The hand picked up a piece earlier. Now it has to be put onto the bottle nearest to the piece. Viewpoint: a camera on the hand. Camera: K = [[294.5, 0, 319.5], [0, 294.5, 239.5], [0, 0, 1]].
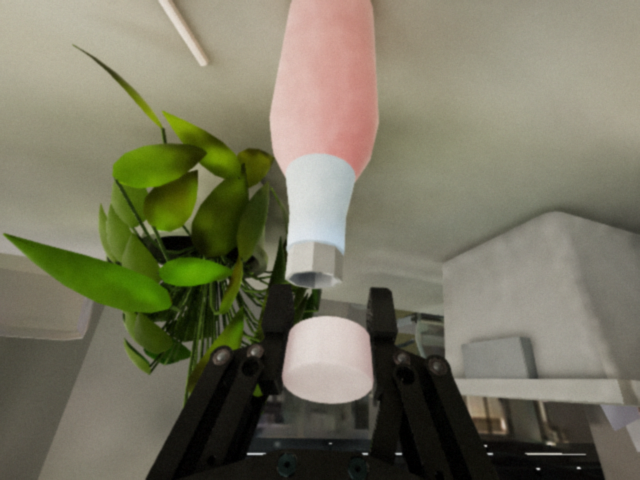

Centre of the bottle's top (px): (313, 280)
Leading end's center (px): (328, 340)
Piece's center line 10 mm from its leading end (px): (328, 367)
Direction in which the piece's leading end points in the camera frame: [0.06, -0.64, 0.77]
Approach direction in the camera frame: [0.05, -0.90, 0.44]
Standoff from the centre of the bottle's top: 26 mm
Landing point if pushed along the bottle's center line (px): (331, 274)
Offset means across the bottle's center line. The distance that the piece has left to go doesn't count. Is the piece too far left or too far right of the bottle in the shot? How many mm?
Right, 7 mm
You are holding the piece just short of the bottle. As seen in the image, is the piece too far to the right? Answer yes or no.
Yes
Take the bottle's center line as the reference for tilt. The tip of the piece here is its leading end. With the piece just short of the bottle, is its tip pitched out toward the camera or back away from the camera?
Back away from the camera
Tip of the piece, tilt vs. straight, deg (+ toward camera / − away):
-24°
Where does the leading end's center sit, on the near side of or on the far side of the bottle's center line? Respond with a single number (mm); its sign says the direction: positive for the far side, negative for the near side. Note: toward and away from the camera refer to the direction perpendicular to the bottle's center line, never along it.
-9
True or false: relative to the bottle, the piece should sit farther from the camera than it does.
True
